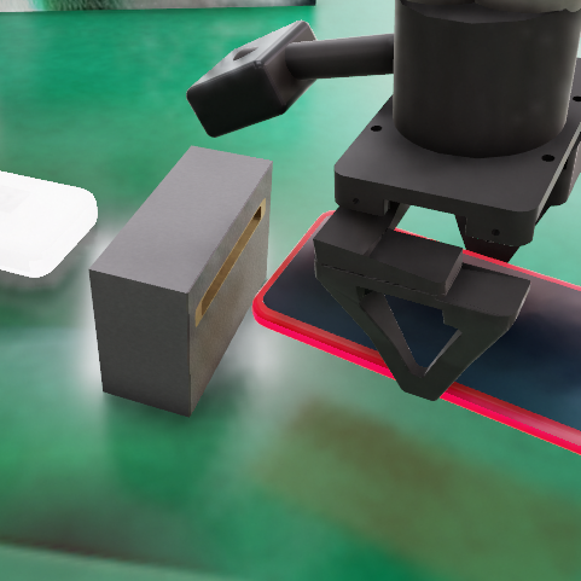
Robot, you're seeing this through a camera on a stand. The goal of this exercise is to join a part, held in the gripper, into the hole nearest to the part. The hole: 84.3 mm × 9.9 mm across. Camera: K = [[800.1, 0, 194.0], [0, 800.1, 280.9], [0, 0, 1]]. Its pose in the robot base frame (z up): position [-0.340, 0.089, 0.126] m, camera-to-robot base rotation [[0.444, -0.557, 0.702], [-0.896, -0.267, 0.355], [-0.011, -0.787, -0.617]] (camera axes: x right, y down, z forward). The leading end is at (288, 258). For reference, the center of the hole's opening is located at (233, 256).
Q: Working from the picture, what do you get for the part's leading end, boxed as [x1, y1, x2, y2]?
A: [249, 209, 322, 313]
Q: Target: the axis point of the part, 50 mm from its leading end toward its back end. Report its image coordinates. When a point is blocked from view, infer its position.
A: (389, 295)
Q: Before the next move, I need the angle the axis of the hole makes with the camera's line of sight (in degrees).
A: 75°
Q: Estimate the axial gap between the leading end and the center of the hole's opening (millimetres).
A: 26.9 mm
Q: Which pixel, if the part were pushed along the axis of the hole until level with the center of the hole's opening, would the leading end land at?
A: (233, 246)
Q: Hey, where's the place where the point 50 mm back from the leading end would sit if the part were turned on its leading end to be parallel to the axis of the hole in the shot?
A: (395, 282)
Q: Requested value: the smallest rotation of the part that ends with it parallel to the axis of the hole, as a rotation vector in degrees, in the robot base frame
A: [0, 0, 11]
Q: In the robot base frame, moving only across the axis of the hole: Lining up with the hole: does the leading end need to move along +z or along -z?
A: -z
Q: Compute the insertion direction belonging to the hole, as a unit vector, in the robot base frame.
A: [-0.08, 1.00, 0.00]
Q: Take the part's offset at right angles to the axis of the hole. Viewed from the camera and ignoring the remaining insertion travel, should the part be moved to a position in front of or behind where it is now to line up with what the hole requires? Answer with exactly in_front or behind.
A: behind
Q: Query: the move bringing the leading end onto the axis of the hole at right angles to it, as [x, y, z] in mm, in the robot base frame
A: [0.1, 0.0, -5.8]
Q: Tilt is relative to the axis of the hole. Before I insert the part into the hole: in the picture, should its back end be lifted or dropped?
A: Lifted
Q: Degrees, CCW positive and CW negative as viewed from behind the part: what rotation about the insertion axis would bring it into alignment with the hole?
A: -6°
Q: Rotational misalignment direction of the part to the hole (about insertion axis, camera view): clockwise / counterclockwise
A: counterclockwise
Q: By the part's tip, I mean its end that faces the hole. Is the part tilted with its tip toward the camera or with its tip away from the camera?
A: It's tilted 8° with its tip away from the camera.
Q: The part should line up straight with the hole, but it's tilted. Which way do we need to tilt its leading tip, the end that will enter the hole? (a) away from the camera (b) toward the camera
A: b
